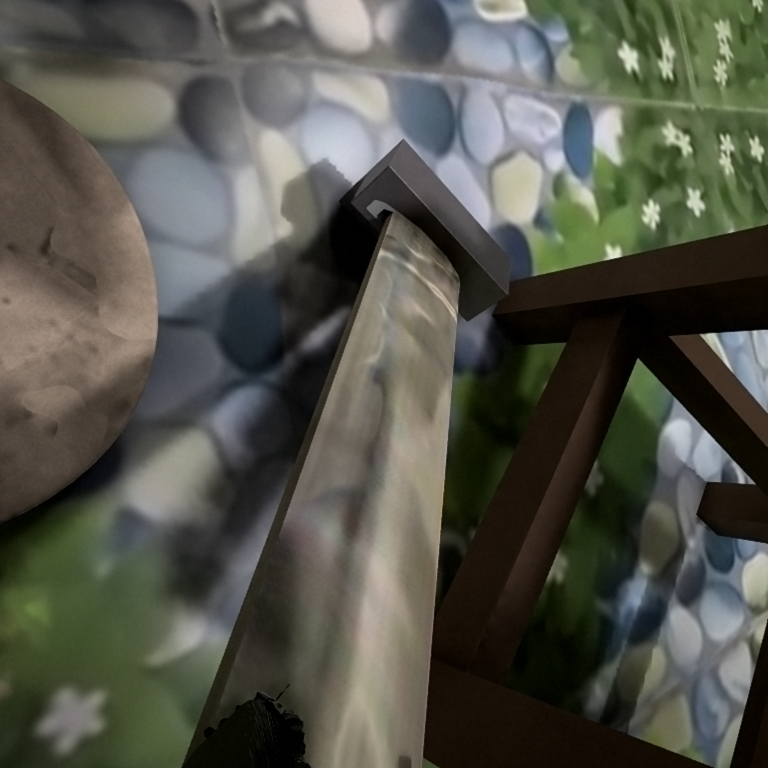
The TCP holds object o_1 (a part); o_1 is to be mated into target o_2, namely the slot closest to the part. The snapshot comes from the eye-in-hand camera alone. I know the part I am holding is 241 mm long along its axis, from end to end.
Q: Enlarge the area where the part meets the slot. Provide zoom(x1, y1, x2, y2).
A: zoom(210, 80, 650, 520)
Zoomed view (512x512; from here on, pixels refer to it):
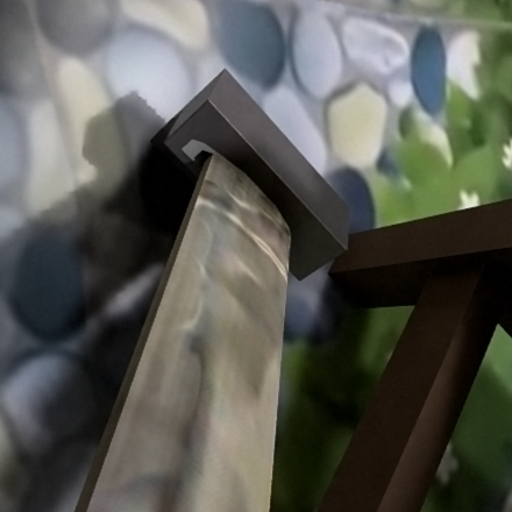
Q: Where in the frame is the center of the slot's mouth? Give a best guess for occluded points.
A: [242, 193]
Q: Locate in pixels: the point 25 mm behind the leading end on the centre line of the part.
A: [247, 222]
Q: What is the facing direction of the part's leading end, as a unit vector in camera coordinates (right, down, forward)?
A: [0.14, -0.58, 0.80]
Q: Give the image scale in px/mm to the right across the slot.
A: 2.5
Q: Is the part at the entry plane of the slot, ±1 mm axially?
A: yes
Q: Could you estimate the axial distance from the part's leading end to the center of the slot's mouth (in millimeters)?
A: 0.6
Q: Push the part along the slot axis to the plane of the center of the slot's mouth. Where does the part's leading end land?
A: [252, 195]
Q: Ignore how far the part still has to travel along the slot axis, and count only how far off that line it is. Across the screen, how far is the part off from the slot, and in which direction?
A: 4.3 mm to the right
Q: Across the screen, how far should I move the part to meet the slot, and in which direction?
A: 4.3 mm to the left
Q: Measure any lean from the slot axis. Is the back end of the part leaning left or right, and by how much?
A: Right, 2.3°
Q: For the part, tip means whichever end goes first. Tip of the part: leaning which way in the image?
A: Left
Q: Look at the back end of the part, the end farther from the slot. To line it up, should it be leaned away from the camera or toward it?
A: Away
